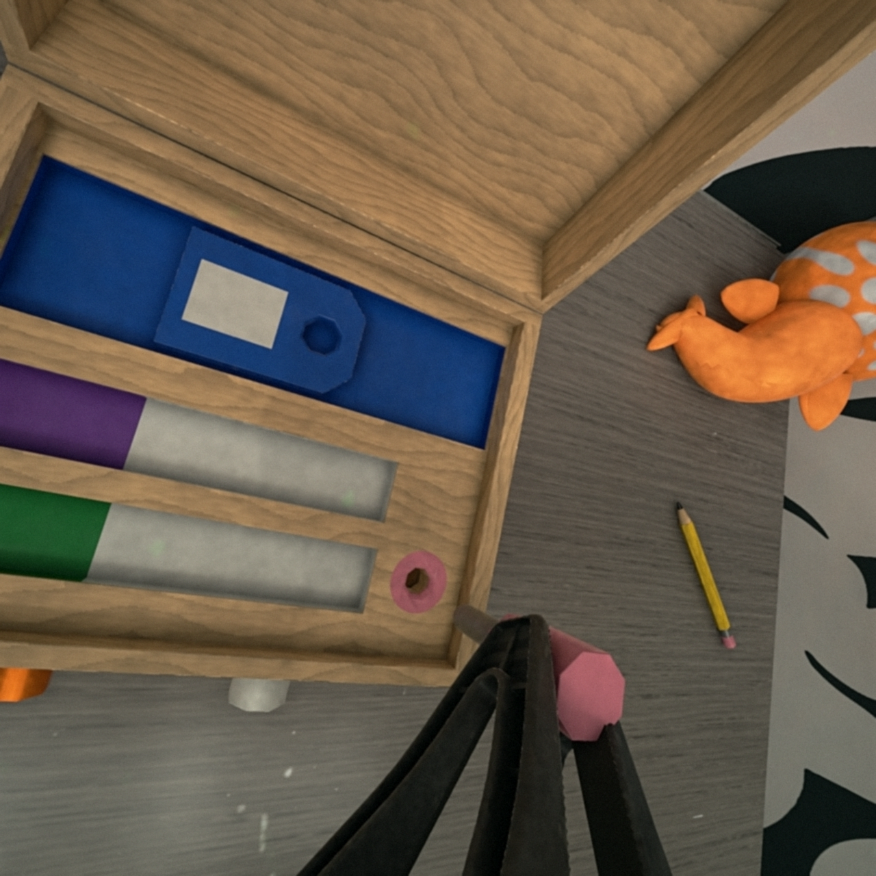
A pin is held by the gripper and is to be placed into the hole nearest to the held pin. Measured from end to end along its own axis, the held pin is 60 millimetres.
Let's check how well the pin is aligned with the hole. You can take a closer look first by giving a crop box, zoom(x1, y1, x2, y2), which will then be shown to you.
zoom(360, 550, 520, 710)
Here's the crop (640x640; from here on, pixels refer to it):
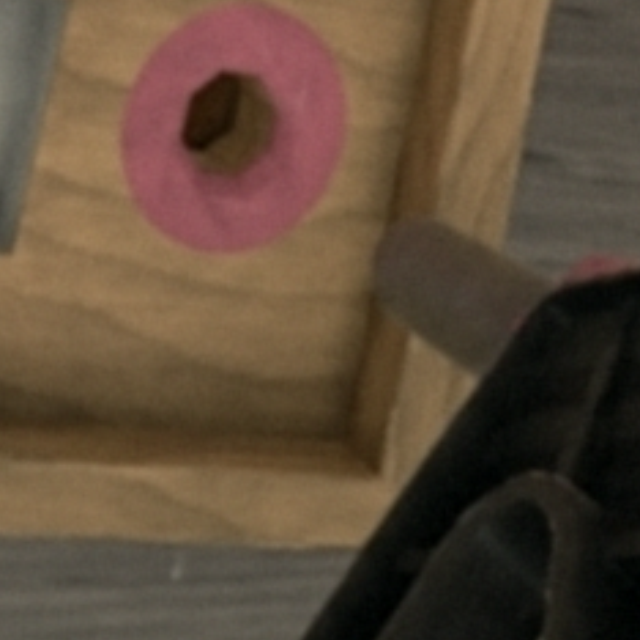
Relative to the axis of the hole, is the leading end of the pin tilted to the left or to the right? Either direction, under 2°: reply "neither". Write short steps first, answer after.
Leading end at (399, 258)
10 mm back along its center line: (455, 292)
If it were straight, that would be at (464, 301)
The difference has a component of 8.6 px to the left
At about 12.31 px/mm, that's 8.6 / 12.31 = 0.7 mm
Its tail end leans asin(0.7 / 10) = 4° that way, so its leading end points to the right
Answer: right
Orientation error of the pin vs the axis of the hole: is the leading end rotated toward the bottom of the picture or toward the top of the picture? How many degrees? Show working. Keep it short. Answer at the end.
Leading end at (399, 258)
10 mm back along its center line: (455, 292)
If it were straight, that would be at (464, 301)
The difference has a component of 10.0 px toward the top of the picture
At about 14.29 px/mm, that's 10.0 / 14.29 = 0.7 mm
Its tail end leans asin(0.7 / 10) = 4° that way, so its leading end points toward the bottom of the picture
Answer: down, 4°
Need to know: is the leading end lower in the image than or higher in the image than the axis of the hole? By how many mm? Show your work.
Leading end at (399, 258), hole at (237, 127)
Gap along the axis ≈ 26.1 mm
Pushed straight in, it lands at (265, 169)
Its miss has a component of 45.1 px toward the bottom of the picture
Scale that way ≈ 11.32 px/mm
Offset = 45.1 / 11.32 = 4.0 mm
Answer: lower, 4.0 mm
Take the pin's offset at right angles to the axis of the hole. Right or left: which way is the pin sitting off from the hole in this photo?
right
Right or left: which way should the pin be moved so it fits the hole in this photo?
left
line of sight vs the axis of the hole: 27°
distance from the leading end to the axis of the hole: 4.9 mm
